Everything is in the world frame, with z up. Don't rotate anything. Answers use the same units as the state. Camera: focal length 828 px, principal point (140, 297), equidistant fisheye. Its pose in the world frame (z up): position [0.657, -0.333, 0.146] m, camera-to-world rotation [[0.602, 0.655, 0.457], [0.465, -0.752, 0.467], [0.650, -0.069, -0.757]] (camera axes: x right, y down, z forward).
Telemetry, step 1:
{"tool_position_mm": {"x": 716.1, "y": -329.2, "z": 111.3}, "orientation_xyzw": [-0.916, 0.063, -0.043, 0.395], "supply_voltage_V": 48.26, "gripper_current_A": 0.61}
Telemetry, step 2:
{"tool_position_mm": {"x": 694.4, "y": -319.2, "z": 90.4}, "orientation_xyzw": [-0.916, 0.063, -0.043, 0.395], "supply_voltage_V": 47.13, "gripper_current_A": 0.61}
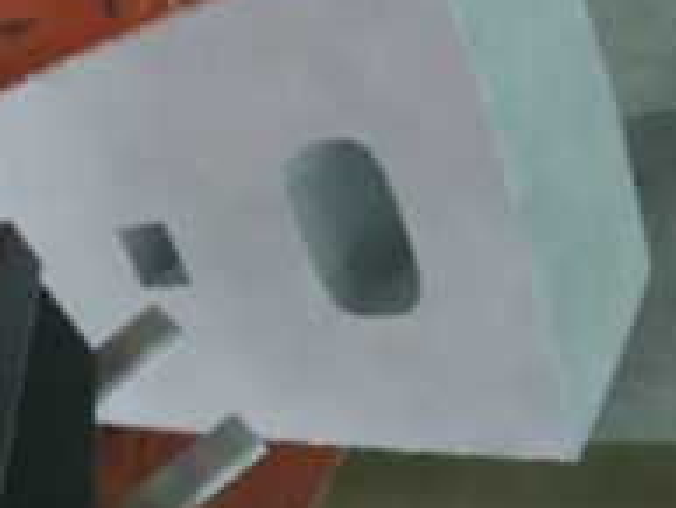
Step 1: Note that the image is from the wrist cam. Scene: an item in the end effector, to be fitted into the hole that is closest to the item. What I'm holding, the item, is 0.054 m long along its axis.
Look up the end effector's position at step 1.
{"x": 716.1, "y": -329.2, "z": 111.3}

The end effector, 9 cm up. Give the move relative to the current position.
{"x": 0.0, "y": 0.0, "z": 90.0}
